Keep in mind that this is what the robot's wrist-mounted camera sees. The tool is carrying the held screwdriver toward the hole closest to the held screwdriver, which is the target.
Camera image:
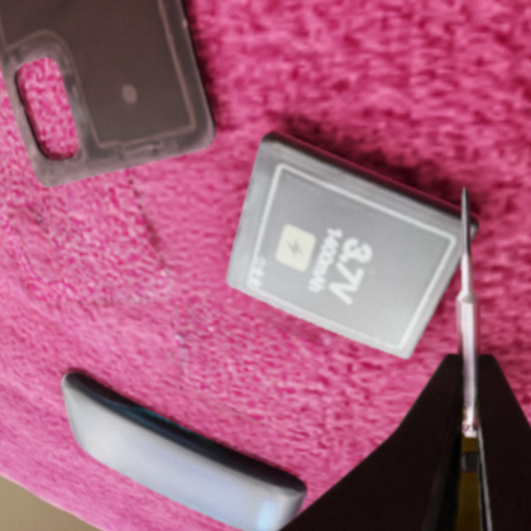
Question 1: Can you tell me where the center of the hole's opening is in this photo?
(471, 461)
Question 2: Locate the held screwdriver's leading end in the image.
(471, 432)
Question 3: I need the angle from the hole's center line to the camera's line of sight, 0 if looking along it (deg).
35.9°
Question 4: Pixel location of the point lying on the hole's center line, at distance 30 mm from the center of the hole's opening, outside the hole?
(467, 375)
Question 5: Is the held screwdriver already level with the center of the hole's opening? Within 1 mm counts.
no
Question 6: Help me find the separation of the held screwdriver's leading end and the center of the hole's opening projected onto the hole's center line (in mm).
9 mm
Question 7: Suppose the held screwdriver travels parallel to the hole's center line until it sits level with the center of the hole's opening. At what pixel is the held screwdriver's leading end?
(472, 453)
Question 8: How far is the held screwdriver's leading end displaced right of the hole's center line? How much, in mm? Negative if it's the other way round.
0
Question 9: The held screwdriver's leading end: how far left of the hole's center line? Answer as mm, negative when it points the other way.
0
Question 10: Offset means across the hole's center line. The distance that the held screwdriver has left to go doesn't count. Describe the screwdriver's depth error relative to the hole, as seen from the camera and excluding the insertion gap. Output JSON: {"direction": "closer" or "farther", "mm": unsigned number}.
{"direction": "farther", "mm": 3}
